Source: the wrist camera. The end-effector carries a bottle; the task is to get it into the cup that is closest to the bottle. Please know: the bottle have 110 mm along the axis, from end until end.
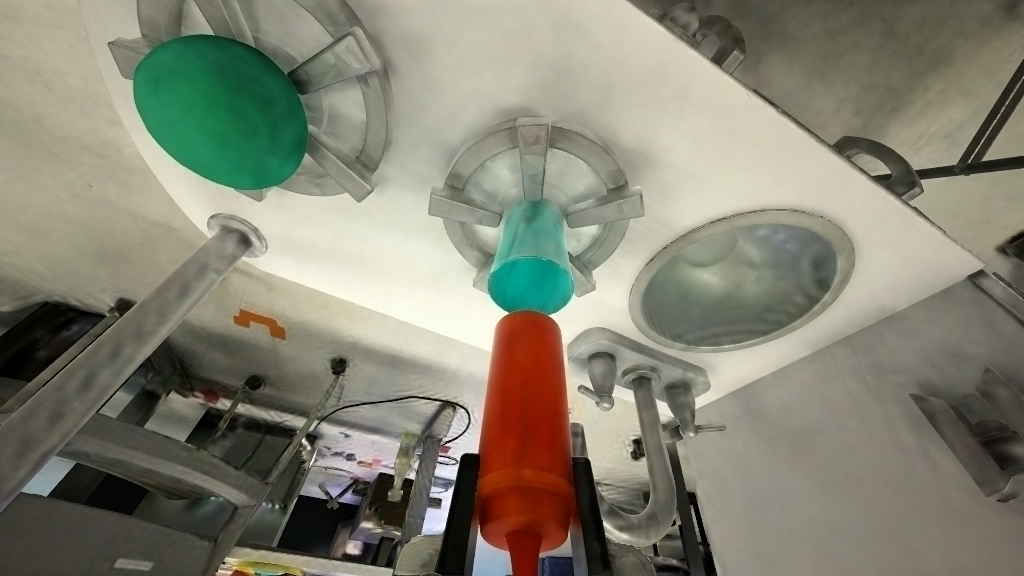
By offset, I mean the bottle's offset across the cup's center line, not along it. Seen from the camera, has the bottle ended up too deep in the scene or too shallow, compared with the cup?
Too deep
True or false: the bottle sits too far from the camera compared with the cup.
True
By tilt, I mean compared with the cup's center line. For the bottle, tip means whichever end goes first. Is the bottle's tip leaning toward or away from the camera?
It's leaning away from the camera.
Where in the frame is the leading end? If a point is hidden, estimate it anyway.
(527, 333)
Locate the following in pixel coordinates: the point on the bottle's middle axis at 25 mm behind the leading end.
(525, 371)
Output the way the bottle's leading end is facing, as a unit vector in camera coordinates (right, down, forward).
[0.08, -0.61, 0.79]
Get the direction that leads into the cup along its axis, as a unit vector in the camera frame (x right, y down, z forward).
[0.08, -0.71, 0.70]
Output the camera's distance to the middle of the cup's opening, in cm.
20.0 cm
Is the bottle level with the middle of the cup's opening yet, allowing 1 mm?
no
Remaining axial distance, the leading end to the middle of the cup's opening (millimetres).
26 mm
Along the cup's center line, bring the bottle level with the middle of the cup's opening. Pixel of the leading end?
(529, 297)
